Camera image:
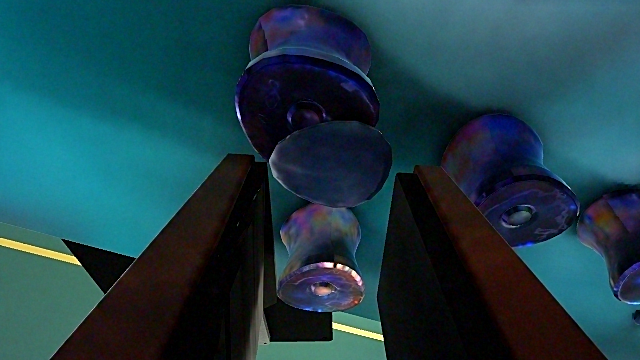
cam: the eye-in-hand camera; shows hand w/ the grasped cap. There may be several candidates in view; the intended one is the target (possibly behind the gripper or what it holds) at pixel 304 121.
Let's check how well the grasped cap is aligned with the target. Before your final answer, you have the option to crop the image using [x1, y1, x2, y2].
[140, 0, 430, 290]
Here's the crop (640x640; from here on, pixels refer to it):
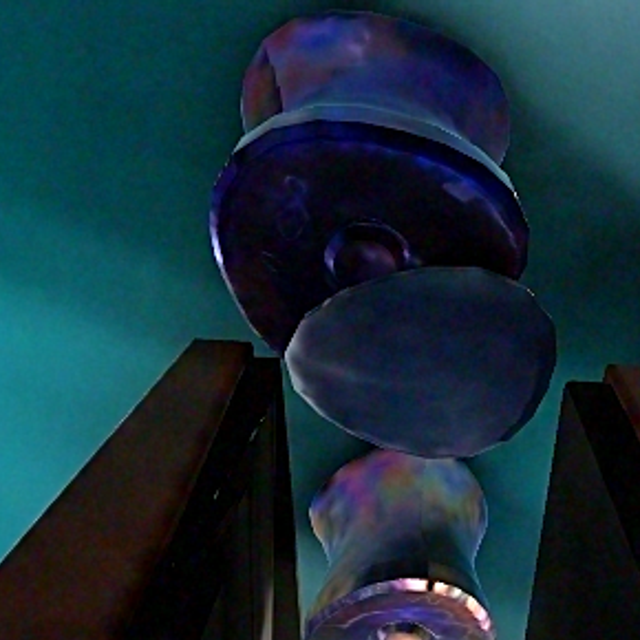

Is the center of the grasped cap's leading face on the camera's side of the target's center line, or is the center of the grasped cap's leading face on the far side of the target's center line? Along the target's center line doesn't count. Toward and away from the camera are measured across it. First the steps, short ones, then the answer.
Leading end at (426, 364), target at (363, 268)
Gap along the axis ≈ 3.4 mm
Pushed straight on, it lands at (425, 335)
Its miss has a component of 65.8 px away from the camera
Scale that way ≈ 10.54 px/mm
Offset = 65.8 / 10.54 = 6.2 mm
=> far side

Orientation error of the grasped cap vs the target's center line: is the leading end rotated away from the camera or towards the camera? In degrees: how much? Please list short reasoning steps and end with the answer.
Leading end at (426, 364)
10 mm back along its center line: (425, 469)
If it were straight, that would be at (429, 462)
The difference has a component of 7.2 px away from the camera
At about 9.95 px/mm, that's 7.2 / 9.95 = 0.7 mm
Its back end leans asin(0.7 / 10) = 4° that way, so its leading end points towards the camera
=> towards, 4°
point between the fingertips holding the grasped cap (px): (416, 519)
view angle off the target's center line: 35°
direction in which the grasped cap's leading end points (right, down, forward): [0.03, -0.74, 0.67]
